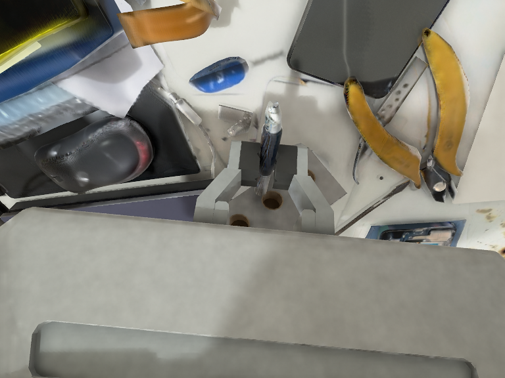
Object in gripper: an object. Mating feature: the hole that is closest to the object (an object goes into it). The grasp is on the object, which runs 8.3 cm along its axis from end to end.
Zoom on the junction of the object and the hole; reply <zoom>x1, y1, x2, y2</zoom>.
<zoom>220, 140, 320, 240</zoom>
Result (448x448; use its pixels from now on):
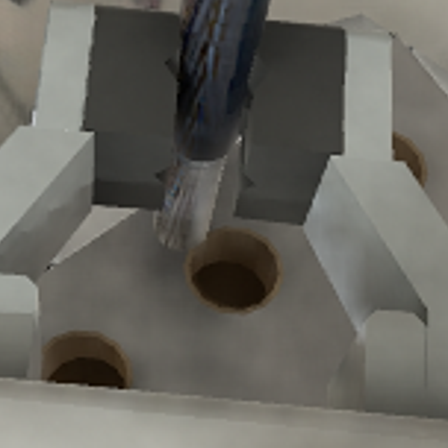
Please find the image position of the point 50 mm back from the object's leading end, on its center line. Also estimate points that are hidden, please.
(206, 43)
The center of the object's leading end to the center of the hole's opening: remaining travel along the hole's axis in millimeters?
5.2 mm
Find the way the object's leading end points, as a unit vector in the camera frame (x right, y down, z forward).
[-0.03, 0.42, 0.91]
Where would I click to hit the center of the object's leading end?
(180, 230)
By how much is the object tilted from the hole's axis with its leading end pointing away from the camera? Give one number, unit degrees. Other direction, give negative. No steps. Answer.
-7.9
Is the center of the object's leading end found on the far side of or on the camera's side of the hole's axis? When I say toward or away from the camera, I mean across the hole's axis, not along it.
Far side
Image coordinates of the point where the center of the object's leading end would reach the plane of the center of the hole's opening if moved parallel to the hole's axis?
(179, 239)
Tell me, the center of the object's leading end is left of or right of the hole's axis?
Left
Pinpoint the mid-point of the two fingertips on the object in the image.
(215, 34)
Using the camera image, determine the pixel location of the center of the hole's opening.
(233, 269)
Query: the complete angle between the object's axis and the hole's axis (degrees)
7.9°
